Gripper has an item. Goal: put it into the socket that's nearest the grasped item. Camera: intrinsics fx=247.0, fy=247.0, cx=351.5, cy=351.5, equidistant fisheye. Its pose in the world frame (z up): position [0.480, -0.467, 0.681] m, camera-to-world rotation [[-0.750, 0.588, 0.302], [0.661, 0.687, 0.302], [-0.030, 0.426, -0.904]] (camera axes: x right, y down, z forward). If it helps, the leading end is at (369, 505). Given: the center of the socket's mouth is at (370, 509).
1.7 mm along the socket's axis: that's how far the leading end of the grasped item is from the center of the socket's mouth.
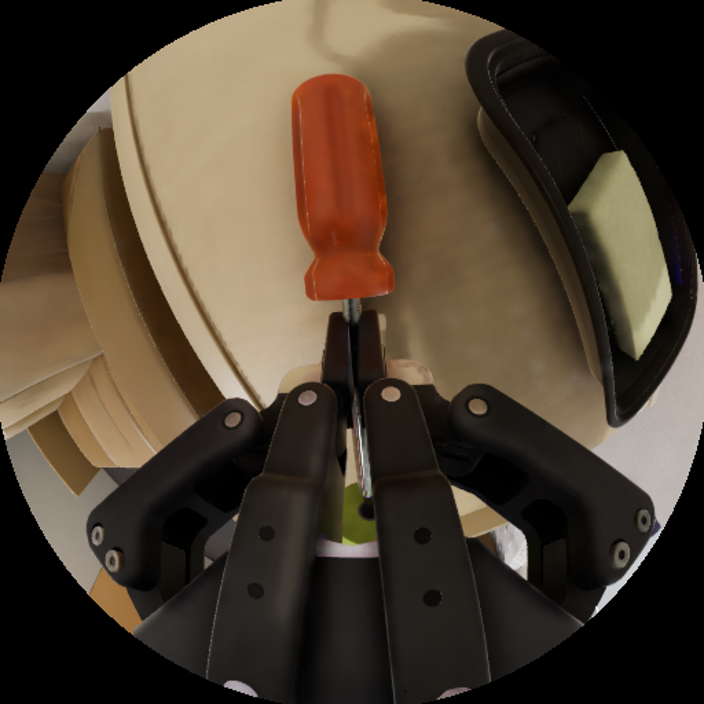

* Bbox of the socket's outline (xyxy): [360, 501, 381, 518]
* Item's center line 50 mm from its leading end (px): (363, 430)
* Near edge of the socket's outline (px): (371, 518)
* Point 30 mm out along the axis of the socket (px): (369, 478)
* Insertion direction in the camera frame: [0.08, 0.90, 0.42]
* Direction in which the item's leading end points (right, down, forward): [0.10, 0.95, 0.29]
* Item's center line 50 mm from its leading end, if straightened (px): (366, 441)
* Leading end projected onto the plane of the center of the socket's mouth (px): (369, 506)
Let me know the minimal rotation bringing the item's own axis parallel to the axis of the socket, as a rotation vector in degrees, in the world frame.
[-7, 5, -1]
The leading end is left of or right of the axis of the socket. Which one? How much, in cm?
Left, 0.03 cm
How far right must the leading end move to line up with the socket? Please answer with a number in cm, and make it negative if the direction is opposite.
0.03
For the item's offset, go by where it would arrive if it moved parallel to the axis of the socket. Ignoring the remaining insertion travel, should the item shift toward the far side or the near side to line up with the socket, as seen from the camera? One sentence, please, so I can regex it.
It should shift toward the near side.
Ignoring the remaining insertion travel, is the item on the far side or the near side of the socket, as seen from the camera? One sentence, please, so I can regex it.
It is on the far side.
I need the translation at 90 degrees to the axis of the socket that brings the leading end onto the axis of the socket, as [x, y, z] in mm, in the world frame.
[-0.3, 0.2, 2.2]
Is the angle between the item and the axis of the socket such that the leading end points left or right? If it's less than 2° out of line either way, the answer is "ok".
ok
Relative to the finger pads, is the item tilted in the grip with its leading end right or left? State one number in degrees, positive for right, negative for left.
1
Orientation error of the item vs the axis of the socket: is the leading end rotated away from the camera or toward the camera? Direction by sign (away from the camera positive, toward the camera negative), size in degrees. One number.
-8
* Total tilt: 8°
